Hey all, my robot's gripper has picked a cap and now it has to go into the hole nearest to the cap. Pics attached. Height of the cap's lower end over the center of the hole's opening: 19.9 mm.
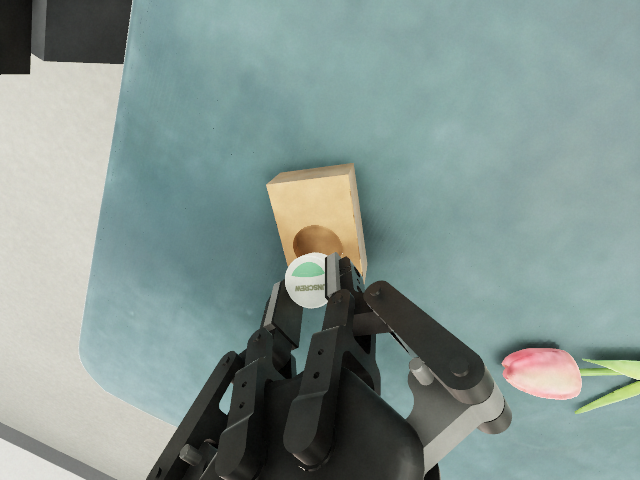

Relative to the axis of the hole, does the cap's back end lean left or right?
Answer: left
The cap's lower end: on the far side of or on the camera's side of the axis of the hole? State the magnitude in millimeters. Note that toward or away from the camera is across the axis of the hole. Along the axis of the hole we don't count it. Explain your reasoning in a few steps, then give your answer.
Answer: Leading end at [316, 278], hole at [317, 248]
Gap along the axis ≈ 19.9 mm
Pushed straight in, it lands at [323, 261]
Its miss has a component of 9.7 px away from the camera
Scale that way ≈ 1.26 px/mm
Offset = 9.7 / 1.26 = 7.7 mm
=> far side, 7.7 mm
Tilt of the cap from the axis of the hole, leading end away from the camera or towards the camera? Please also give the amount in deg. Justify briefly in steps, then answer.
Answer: Leading end at [316, 278]
10 mm back along its center line: [311, 280]
If it were straight, that would be at [312, 287]
The difference has a component of 4.6 px towards the camera
At about 1.34 px/mm, that's 4.6 / 1.34 = 3.4 mm
Its back end leans asin(3.4 / 10) = 20° that way, so its leading end points away from the camera
=> away, 20 degrees
